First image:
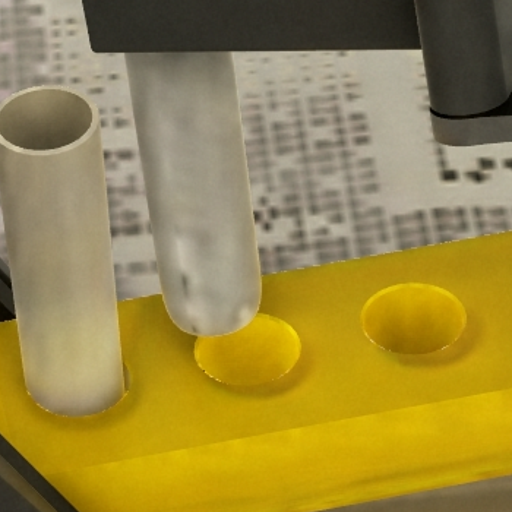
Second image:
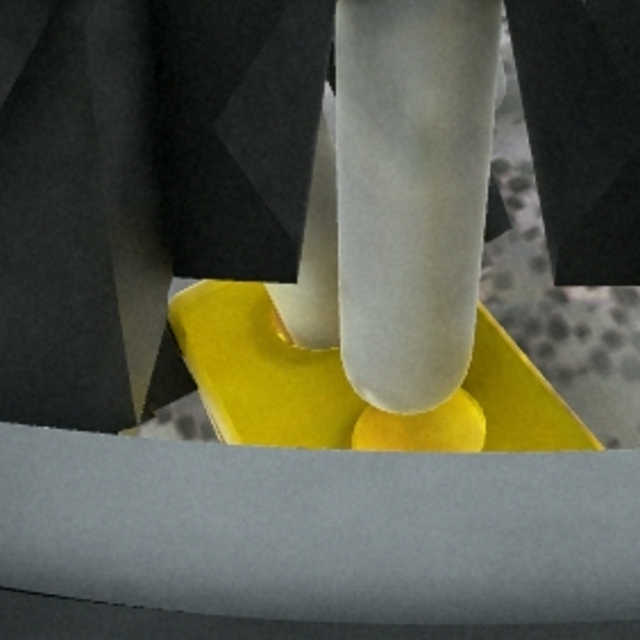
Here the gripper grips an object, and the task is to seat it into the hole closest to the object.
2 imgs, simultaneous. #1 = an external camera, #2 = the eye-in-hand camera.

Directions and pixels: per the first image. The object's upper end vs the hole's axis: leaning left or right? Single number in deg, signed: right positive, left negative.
-4
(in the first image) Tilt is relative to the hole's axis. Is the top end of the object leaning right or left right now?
Left
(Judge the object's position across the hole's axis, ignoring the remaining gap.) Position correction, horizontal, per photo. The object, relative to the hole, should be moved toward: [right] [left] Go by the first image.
Right
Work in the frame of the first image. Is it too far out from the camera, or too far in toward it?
Too far out from the camera, 1 mm.
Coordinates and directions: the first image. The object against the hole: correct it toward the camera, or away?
toward the camera
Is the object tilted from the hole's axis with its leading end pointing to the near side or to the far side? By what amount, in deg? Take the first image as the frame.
Near side, 16°
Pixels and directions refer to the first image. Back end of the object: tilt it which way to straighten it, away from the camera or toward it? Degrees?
Toward the camera, 16°
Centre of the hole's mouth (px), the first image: (247, 348)
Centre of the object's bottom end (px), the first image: (216, 322)
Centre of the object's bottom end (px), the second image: (405, 383)
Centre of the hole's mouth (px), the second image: (418, 435)
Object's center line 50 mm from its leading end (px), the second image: (418, 25)
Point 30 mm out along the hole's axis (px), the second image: (357, 284)
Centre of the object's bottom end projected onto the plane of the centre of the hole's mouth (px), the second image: (413, 405)
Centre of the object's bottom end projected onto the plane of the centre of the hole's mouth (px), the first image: (218, 346)
